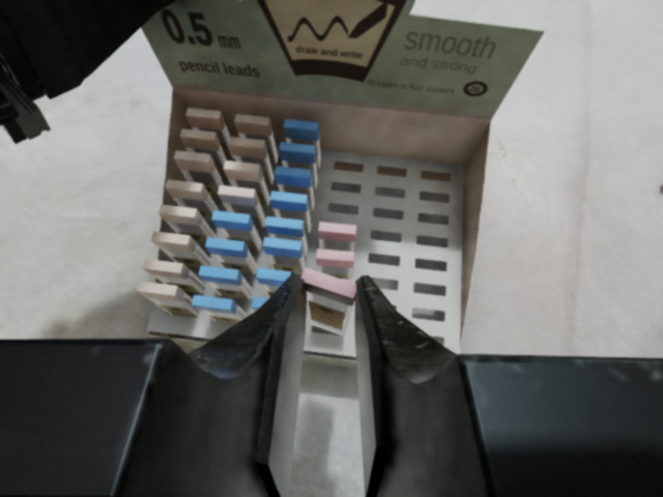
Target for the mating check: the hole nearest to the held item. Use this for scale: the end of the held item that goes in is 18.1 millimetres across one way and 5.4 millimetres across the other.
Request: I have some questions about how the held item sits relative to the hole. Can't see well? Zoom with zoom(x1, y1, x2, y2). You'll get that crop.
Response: zoom(270, 270, 380, 380)
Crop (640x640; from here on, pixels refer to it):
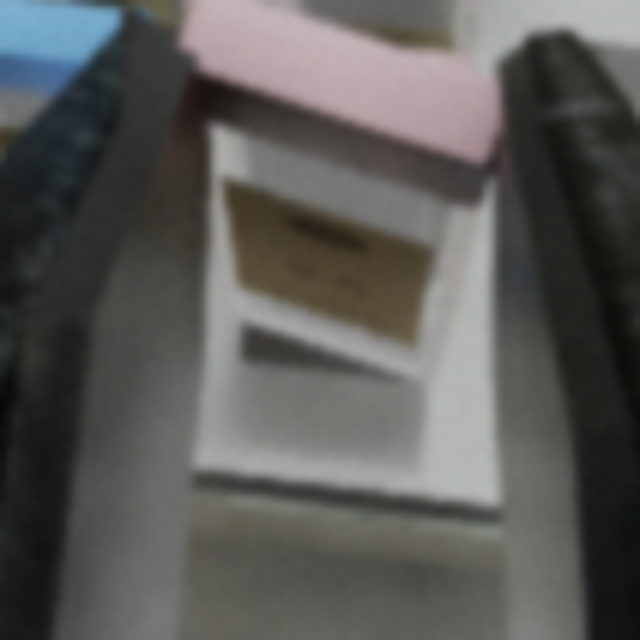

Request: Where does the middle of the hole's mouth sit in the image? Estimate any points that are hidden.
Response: (338, 341)

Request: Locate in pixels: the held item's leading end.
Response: (336, 320)

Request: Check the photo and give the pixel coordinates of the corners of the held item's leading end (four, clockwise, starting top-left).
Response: (242, 253), (453, 325), (432, 389), (219, 315)

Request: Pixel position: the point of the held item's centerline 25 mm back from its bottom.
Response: (338, 256)

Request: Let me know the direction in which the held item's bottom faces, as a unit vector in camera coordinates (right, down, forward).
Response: [-0.01, 0.34, 0.94]

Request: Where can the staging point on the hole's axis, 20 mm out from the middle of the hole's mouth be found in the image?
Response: (336, 299)

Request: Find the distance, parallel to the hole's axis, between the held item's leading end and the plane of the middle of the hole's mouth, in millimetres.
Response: Can't tell exactly from nearly end-on: about 15 to 41 mm. A side view would settle it.

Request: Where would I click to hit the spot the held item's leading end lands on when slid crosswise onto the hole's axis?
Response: (335, 280)

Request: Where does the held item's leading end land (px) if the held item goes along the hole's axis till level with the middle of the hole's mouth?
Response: (338, 376)

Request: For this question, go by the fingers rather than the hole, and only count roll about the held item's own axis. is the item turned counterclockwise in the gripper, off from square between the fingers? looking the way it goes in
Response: no

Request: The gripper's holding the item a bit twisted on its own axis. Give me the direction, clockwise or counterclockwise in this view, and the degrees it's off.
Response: Clockwise, 18°

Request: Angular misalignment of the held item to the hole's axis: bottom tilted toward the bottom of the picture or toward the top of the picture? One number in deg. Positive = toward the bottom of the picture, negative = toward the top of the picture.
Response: 0

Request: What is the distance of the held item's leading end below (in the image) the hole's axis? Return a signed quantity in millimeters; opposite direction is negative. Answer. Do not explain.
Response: 3.2

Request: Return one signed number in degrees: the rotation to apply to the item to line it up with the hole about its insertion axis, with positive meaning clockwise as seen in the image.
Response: -12
